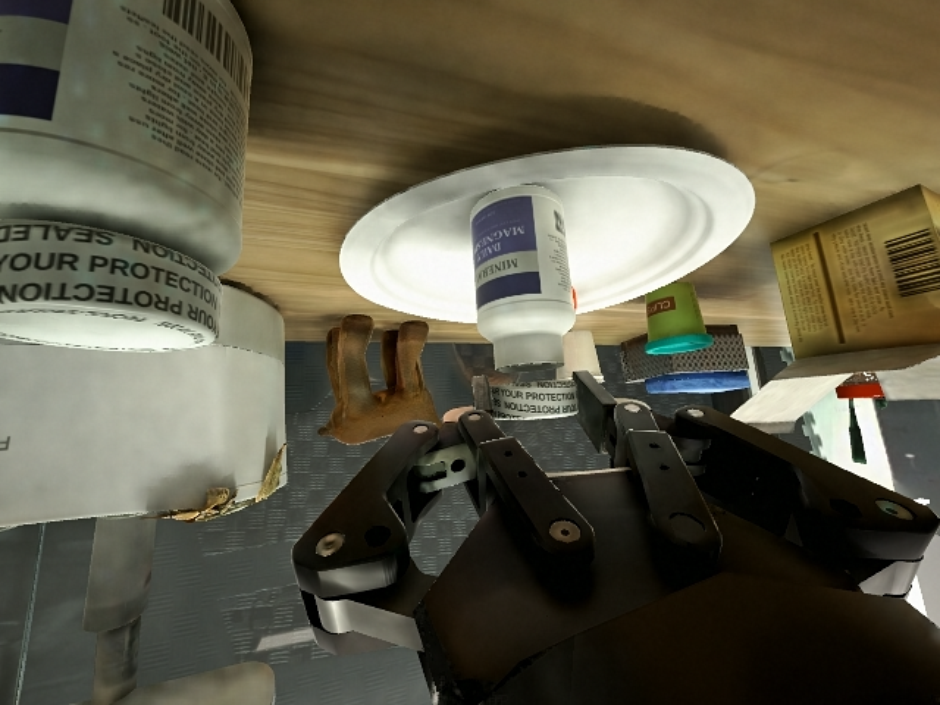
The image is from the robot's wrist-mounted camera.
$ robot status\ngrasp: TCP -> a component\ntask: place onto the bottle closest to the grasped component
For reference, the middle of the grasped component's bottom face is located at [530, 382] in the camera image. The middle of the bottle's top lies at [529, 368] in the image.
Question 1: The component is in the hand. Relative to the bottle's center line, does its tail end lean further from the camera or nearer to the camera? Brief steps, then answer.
If it were straight, the component would be seen about 85° from end-on
It's seen about 89° from end-on
Its tail end leans 89 - 85 = 4° further from the camera, so its leading end points nearer to the camera
=> further

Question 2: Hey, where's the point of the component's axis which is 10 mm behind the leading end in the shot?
[533, 404]

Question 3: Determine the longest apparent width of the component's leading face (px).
86

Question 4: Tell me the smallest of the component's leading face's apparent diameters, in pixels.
1

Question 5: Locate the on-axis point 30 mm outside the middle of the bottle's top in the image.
[535, 434]

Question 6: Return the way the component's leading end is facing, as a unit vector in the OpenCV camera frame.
[-0.08, -0.99, 0.11]

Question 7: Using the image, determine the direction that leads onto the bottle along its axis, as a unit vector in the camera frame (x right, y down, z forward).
[-0.06, -0.98, 0.18]

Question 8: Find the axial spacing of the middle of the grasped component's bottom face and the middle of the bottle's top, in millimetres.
6.6

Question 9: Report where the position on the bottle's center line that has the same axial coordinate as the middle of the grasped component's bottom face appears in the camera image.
[530, 382]

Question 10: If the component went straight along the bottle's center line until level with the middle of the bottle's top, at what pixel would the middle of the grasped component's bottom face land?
[529, 368]

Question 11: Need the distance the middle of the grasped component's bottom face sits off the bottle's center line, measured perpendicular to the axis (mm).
0.3
